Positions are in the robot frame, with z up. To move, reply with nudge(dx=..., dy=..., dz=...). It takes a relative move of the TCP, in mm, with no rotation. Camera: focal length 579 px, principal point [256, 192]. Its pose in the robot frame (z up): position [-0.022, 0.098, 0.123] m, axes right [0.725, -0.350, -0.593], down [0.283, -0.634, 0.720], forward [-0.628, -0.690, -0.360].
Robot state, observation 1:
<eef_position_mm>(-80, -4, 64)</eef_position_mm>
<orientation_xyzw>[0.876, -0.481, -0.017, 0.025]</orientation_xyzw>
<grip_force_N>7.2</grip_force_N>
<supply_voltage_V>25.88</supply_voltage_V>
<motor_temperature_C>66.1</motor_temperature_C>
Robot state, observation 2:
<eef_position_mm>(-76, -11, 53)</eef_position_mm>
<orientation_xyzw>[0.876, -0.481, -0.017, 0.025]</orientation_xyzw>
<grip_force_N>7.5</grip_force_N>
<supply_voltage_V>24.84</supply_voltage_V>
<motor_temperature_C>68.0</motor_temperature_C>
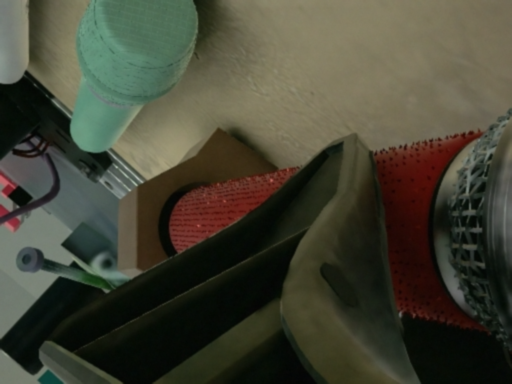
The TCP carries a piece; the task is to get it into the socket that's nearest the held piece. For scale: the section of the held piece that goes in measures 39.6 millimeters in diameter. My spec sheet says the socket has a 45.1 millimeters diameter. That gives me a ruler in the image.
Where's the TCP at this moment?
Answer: (-76, -11, 53)
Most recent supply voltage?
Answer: 24.84 V
